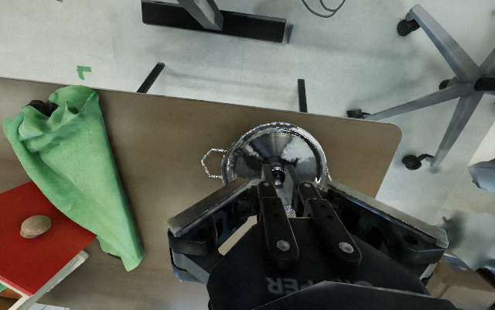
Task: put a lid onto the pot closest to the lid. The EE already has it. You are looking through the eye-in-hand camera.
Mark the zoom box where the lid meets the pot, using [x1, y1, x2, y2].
[180, 90, 370, 280]
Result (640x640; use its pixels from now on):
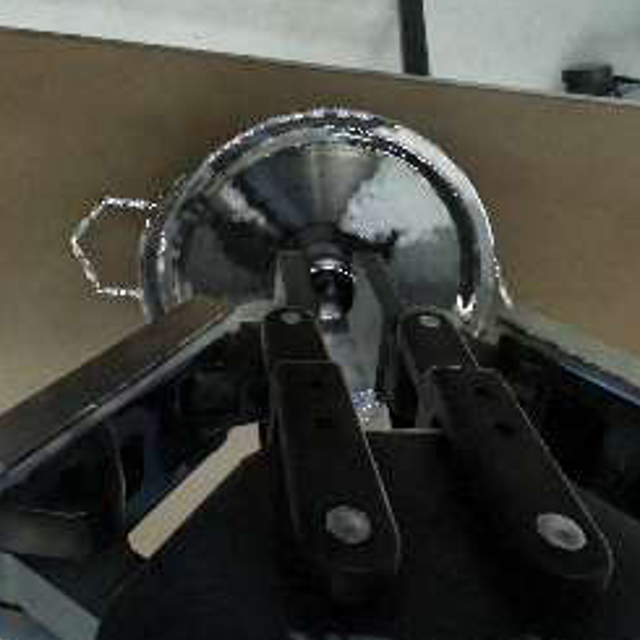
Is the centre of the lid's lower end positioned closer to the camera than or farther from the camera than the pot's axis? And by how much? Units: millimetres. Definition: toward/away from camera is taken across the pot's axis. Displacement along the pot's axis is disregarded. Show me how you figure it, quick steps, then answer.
Leading end at (323, 276), pot at (290, 284)
Gap along the axis ≈ 10.0 mm
Pushed straight on, it lands at (320, 261)
Its miss has a component of 19.0 px closer to the camera
Scale that way ≈ 2.83 px/mm
Offset = 19.0 / 2.83 = 6.7 mm
=> 6.7 mm closer
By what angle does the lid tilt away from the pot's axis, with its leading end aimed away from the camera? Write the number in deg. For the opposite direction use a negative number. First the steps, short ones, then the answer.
If it were straight, the lid would be seen about 27° from end-on
It's seen about 20° from end-on
Its back end leans 27 - 20 = 7° closer to the camera, so its leading end points farther from the camera
=> 7
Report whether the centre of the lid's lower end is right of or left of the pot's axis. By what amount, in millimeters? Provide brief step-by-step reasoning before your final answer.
Leading end at (323, 276), pot at (290, 284)
Gap along the axis ≈ 10.0 mm
Pushed straight on, it lands at (320, 261)
Its miss has a component of 32.6 px right
Scale that way ≈ 3.16 px/mm
Offset = 32.6 / 3.16 = 10.3 mm
=> 10.3 mm right
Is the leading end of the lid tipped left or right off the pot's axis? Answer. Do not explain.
left
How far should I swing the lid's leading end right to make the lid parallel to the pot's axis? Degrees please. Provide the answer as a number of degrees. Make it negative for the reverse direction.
2
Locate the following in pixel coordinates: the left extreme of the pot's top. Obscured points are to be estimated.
(138, 299)
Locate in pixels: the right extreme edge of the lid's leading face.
(493, 256)
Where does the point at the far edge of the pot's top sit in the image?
(306, 411)
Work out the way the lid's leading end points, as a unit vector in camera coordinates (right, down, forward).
[0.06, -0.25, 0.97]
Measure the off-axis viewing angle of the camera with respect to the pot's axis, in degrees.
27
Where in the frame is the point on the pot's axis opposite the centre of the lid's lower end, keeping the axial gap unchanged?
(291, 299)
